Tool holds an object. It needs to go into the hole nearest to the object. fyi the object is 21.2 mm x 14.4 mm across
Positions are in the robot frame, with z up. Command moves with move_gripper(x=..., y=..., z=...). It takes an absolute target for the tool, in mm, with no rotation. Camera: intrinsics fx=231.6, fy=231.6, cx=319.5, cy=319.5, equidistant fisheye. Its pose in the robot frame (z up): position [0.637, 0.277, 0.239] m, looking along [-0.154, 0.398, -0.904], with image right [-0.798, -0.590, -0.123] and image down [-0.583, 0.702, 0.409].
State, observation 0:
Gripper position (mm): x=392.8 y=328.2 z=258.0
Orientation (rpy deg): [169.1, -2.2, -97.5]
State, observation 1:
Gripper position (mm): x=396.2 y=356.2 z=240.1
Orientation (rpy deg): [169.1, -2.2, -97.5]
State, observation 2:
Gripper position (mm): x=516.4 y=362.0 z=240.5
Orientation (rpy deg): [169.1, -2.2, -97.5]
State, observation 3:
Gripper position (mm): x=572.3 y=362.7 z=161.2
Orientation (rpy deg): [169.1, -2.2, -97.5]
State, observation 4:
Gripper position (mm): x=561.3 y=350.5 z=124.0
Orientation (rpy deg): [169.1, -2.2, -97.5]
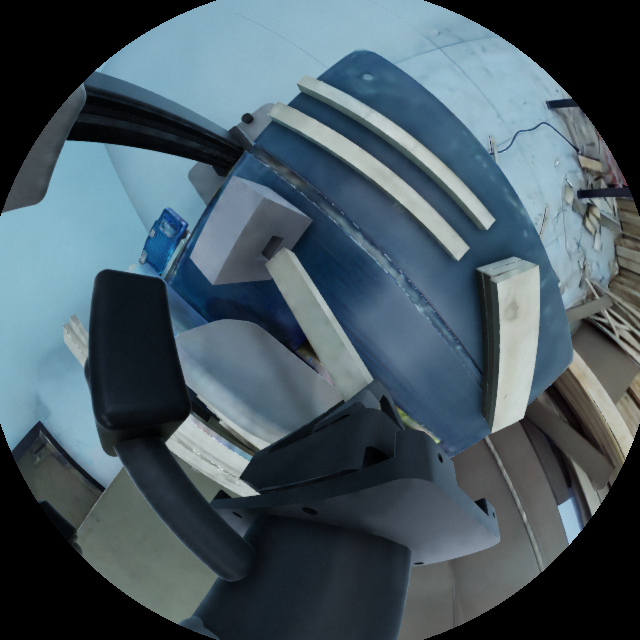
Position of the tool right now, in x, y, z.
x=561.3 y=350.5 z=124.0
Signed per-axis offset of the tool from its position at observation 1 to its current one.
x=165.1 y=-5.7 z=-116.1
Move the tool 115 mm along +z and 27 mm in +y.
move_gripper(x=561.3, y=377.5, z=239.0)
